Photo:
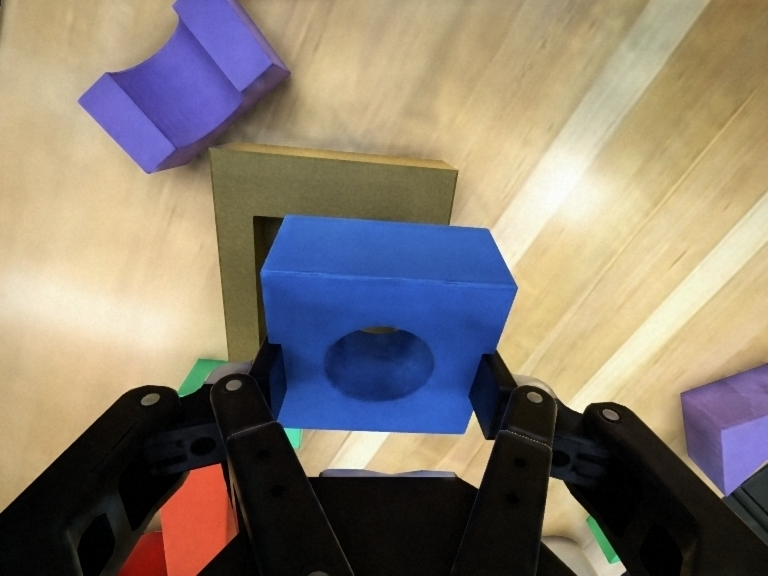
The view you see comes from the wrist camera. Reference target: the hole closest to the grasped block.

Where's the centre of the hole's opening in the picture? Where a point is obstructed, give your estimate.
(331, 293)
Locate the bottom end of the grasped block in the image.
(380, 301)
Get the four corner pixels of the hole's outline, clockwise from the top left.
(252, 215), (412, 227), (396, 357), (259, 351)
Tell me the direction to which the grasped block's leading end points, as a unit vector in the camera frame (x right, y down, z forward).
[-0.02, -0.60, 0.80]
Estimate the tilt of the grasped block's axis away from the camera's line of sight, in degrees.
39
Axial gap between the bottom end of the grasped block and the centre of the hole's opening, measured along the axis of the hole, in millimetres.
35 mm
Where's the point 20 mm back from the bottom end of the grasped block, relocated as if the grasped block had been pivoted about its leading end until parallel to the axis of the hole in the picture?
(382, 324)
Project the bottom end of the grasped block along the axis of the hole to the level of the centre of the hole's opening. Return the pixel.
(378, 270)
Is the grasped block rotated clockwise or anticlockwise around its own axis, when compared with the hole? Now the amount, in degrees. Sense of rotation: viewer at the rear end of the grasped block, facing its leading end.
1° anticlockwise
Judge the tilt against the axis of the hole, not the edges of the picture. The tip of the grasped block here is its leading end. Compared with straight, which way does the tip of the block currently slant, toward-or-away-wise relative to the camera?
Toward the camera
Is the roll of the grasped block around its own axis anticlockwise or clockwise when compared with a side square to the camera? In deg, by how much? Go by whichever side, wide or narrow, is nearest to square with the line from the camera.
6° clockwise
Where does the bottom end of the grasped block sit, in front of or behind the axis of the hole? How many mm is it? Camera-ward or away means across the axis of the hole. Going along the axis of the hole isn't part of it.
15 mm in front
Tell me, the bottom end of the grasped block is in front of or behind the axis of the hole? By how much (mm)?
15 mm in front
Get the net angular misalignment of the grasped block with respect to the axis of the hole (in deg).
12
